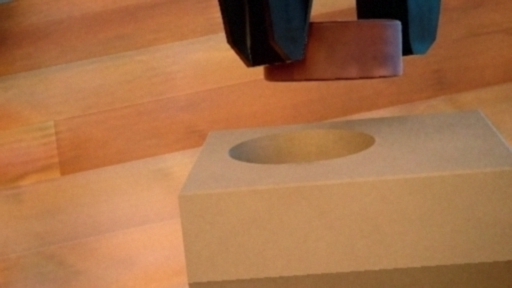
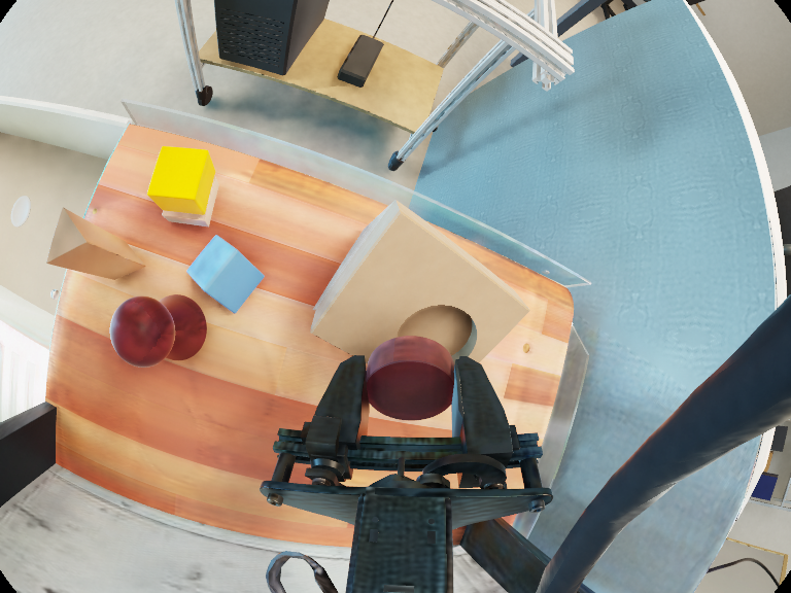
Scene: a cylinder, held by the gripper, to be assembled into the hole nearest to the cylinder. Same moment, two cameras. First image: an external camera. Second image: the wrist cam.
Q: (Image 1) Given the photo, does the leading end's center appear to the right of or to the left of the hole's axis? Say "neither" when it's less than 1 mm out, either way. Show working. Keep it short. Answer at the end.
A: Leading end at [332, 79], hole at [301, 145]
Gap along the axis ≈ 16.8 mm
Pushed straight in, it lands at [337, 134]
Its miss has a component of 36.7 px to the right
Scale that way ≈ 3.4 px/mm
Offset = 36.7 / 3.4 = 10.8 mm
Answer: Right
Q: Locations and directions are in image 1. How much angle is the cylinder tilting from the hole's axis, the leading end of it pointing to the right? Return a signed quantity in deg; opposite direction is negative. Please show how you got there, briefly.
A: Leading end at [332, 79]
10 mm back along its center line: [331, 45]
If it were straight, that would be at [330, 45]
The difference has a component of 1.8 px to the right
At about 3.41 px/mm, that's 1.8 / 3.41 = 0.5 mm
Its rear end leans asin(0.5 / 10) = 3° that way, so its leading end points to the left
Answer: -3
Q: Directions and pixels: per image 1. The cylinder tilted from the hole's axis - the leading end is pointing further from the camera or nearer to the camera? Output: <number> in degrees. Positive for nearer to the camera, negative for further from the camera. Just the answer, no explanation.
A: +8
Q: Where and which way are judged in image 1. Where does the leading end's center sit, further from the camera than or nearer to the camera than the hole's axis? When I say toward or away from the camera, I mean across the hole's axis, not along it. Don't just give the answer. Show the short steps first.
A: Image 1: leading end at [332, 79], hole at [301, 145]
Image 2: leading end at [411, 368], hole at [437, 341]
Let g be the gap along the axis, d the offset away from image 1's camera, and s the offset to the right in image 1
s ≈ 10.8 mm
In image 1 it looks 18.8 mm out along the axis: 0.98 g + 0.22 d = 18.8
In image 2 it looks -15.3 mm across the axis (right is positive): -0.8 d - 0.6 s = -15.3
Solving: g = 16.7 mm, d = 11.0 mm
Answer: Further
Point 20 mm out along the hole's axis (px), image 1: [295, 77]
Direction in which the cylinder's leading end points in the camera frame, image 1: [0.04, 1.00, 0.08]
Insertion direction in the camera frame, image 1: [0.10, 0.97, 0.22]
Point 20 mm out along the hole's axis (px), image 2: [444, 366]
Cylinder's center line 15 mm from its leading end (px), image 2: [410, 391]
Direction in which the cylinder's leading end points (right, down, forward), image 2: [0.05, -0.53, 0.84]
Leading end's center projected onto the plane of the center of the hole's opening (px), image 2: [407, 347]
